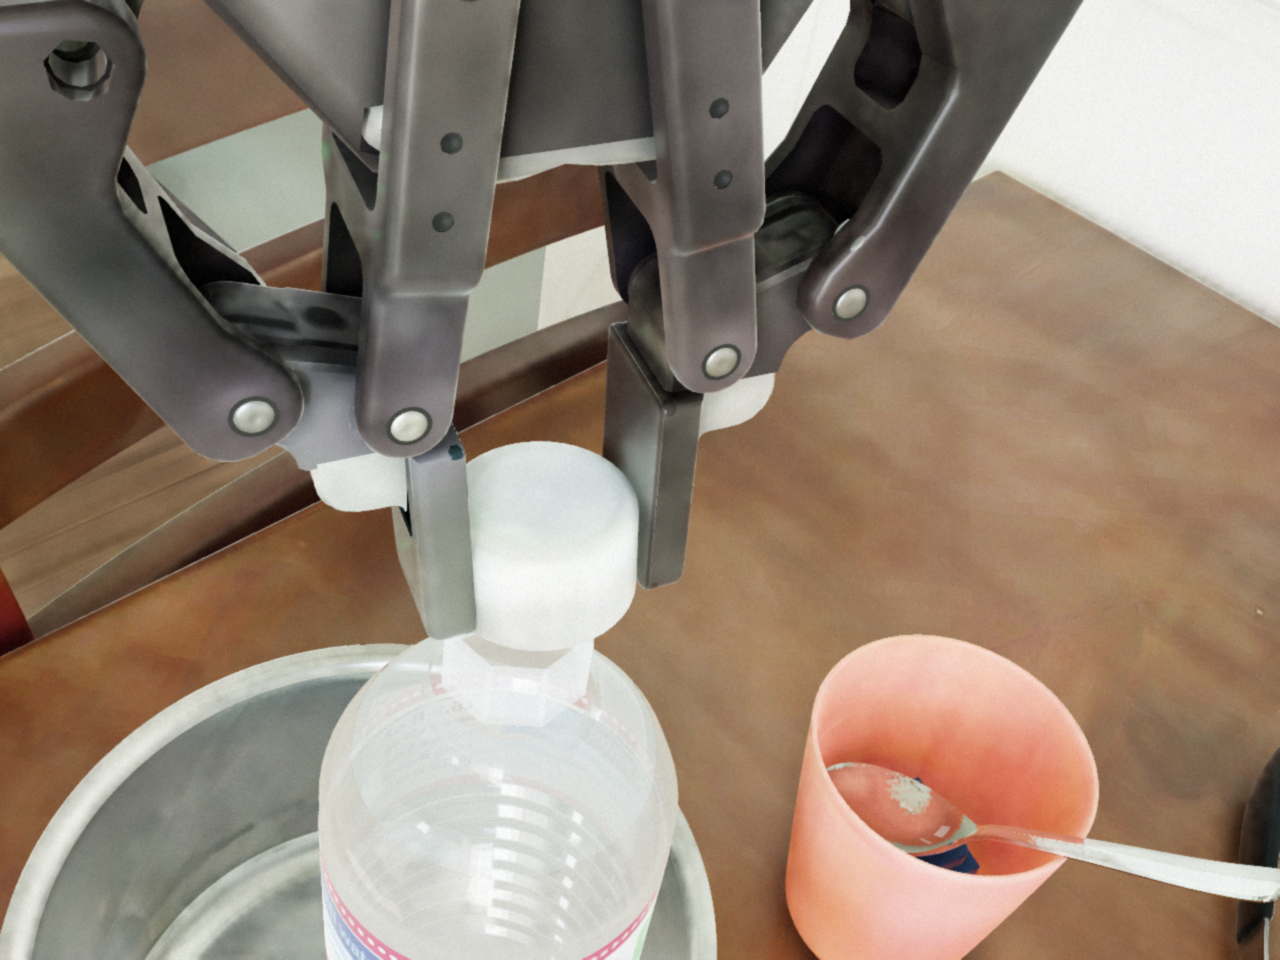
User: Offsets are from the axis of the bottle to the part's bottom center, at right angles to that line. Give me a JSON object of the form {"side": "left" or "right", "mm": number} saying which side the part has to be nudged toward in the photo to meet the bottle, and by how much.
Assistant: {"side": "left", "mm": 2.3}

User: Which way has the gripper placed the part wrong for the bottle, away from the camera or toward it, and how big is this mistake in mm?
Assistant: Away from the camera, 3.9 mm.

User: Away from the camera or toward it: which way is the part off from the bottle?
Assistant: away

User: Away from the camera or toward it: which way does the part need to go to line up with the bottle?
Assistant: toward

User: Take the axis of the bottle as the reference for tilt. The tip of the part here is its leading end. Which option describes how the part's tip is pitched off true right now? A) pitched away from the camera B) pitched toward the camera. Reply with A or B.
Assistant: B

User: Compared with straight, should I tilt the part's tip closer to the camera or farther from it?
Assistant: Farther from the camera.

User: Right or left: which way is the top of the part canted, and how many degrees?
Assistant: Left, 5 degrees

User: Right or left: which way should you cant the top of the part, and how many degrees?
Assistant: Right, 5 degrees

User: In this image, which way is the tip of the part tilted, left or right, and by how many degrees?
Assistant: Right, 5 degrees
